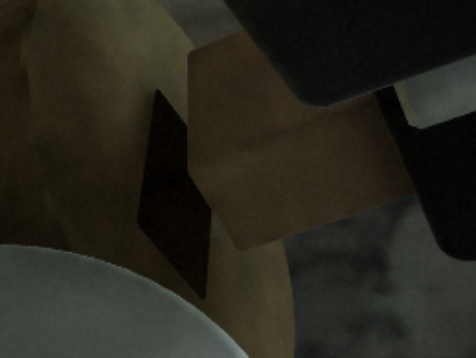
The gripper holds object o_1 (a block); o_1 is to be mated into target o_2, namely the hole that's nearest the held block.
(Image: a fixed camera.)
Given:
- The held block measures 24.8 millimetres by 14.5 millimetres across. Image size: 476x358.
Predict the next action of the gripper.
Tilt the block's tail end 6.8 degrees to the near side, pivoting on its leading end. Move the block 3.3 mm toward the bottom of the picture and 1.6 mm to the near side. Then guide it straight in.

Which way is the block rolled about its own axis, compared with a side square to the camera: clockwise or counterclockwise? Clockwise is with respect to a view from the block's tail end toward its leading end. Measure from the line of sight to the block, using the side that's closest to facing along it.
Counterclockwise

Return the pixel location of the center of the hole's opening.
x=179, y=190

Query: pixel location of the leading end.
x=210, y=149

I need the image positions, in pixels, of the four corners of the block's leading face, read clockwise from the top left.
x=184, y=50, x=232, y=131, x=238, y=257, x=184, y=171

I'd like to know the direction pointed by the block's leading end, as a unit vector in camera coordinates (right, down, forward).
[-0.85, 0.33, 0.41]

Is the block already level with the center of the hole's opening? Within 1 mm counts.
No

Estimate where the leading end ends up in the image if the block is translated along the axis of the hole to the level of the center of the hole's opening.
x=174, y=164

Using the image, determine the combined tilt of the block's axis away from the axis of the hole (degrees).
6.9
